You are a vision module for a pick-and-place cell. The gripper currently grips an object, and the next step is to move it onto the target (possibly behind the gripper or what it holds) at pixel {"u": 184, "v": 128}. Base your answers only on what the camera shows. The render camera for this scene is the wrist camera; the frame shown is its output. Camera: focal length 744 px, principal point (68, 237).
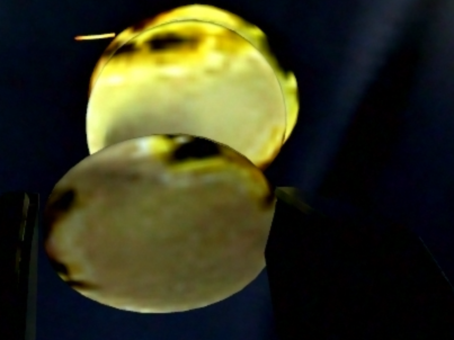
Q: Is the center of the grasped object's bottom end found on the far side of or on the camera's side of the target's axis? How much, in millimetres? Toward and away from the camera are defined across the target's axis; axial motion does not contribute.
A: 5 mm to the far side

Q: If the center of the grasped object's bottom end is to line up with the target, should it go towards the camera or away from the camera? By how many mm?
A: 5 mm towards

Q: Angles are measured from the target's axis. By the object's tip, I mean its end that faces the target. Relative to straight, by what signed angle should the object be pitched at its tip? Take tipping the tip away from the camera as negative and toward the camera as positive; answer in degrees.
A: -12°

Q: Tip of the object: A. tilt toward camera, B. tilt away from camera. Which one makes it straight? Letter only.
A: B
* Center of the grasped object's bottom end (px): (161, 224)
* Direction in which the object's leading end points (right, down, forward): [0.09, -0.65, 0.75]
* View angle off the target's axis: 21 deg
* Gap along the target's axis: 25 mm
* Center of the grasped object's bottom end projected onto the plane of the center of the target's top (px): (158, 157)
